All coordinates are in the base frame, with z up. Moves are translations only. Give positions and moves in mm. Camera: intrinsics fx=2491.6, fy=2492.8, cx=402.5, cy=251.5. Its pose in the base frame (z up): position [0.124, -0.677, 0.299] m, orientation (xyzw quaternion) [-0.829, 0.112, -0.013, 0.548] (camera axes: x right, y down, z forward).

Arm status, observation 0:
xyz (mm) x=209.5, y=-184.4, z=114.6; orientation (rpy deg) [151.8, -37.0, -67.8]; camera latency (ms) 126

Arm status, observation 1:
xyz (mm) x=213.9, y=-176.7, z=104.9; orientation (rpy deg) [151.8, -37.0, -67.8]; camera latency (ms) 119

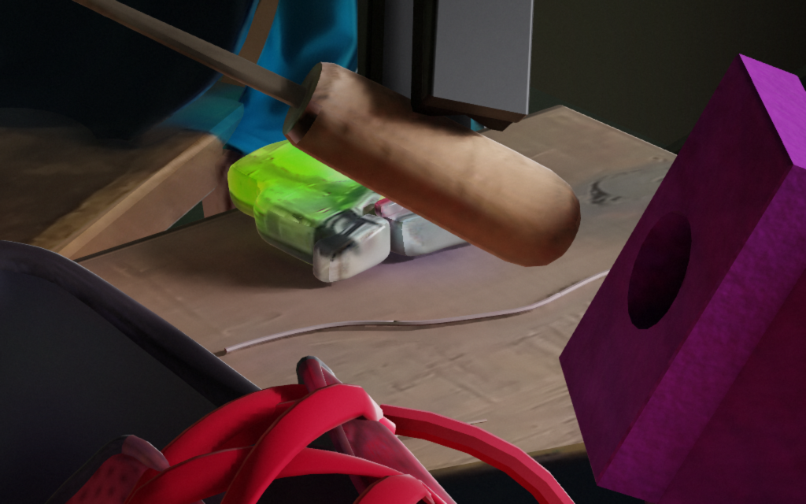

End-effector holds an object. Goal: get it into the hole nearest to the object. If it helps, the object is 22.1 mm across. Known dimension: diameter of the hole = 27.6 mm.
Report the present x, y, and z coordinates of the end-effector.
x=213.9, y=-176.7, z=104.9

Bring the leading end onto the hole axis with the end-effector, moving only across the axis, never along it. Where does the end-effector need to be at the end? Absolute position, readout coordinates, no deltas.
x=213.7, y=-177.1, z=104.6

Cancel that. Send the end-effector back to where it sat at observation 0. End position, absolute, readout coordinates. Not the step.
x=209.5, y=-184.4, z=114.6

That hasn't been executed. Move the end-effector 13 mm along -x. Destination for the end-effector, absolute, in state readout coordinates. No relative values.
x=200.9, y=-176.7, z=104.9
